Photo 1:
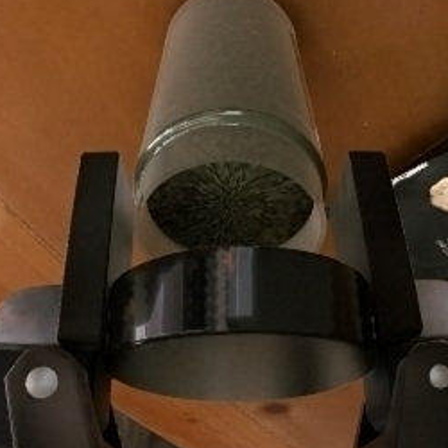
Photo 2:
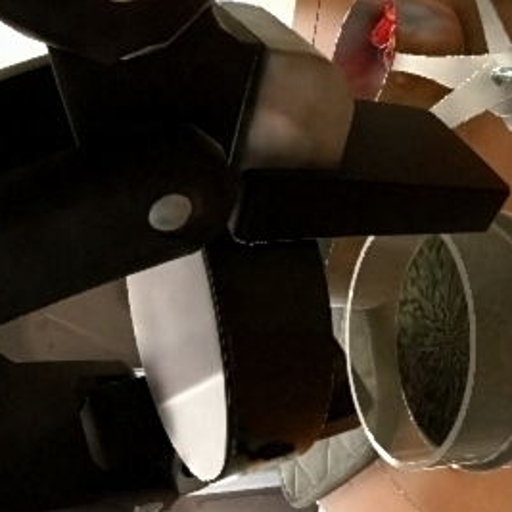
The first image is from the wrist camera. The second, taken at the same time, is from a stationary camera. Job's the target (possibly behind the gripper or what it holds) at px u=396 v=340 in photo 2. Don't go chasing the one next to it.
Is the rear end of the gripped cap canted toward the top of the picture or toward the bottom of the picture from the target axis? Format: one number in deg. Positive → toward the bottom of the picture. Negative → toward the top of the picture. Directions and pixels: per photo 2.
10
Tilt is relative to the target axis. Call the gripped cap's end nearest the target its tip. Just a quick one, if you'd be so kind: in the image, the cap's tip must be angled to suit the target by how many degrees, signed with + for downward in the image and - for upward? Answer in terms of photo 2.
+10°
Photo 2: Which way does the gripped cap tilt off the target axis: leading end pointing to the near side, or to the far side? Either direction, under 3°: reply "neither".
far side
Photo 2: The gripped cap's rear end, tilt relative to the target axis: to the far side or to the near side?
near side
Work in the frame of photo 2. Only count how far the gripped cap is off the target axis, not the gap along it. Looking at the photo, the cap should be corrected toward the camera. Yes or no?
Yes
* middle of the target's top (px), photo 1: (229, 233)
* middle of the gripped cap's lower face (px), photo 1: (239, 305)
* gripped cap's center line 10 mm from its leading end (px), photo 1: (240, 362)
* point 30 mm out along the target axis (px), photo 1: (228, 359)
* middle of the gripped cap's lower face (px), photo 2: (247, 305)
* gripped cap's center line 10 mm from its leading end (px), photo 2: (180, 319)
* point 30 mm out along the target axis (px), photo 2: (197, 344)
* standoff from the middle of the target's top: 23 mm
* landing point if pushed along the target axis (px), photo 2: (389, 306)
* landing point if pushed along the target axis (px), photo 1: (238, 214)
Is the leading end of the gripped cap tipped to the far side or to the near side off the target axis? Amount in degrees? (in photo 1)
near side, 15°
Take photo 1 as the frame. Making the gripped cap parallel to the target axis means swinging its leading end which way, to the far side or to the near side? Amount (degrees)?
far side, 15°
